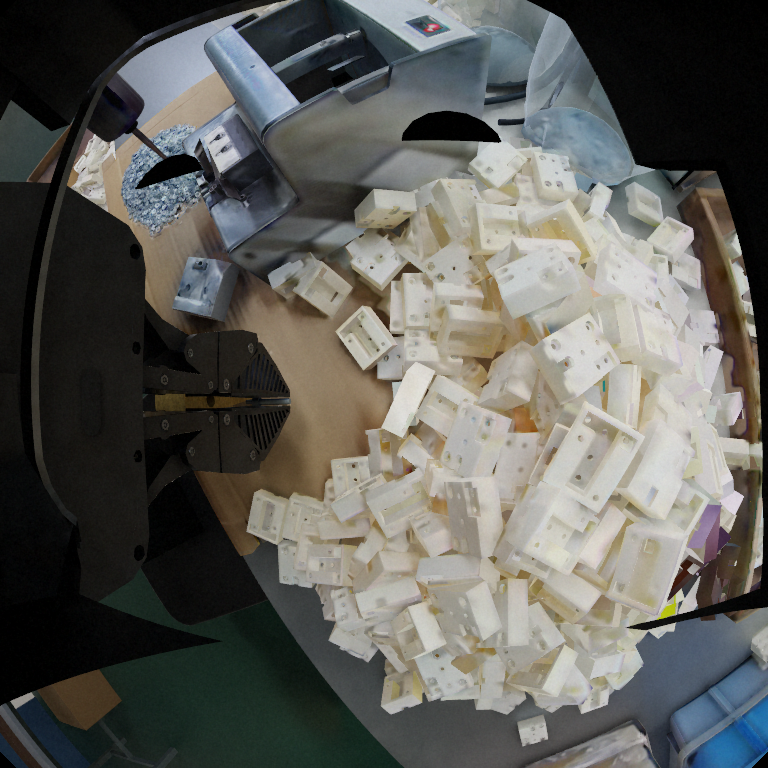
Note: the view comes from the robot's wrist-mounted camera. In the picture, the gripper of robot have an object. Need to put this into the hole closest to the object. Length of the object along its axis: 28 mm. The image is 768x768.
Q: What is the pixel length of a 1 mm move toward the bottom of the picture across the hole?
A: 1.6
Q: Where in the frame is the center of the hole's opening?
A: x=210, y=400
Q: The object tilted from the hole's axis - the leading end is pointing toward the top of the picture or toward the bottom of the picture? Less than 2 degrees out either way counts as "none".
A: up
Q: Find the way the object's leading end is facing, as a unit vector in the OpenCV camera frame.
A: [-0.99, 0.02, 0.13]
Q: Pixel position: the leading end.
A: x=246, y=401
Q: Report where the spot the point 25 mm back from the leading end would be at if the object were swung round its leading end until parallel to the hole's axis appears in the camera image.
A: x=284, y=396
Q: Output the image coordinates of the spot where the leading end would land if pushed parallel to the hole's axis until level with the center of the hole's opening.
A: x=212, y=406
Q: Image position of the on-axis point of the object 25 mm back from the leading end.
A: x=285, y=401
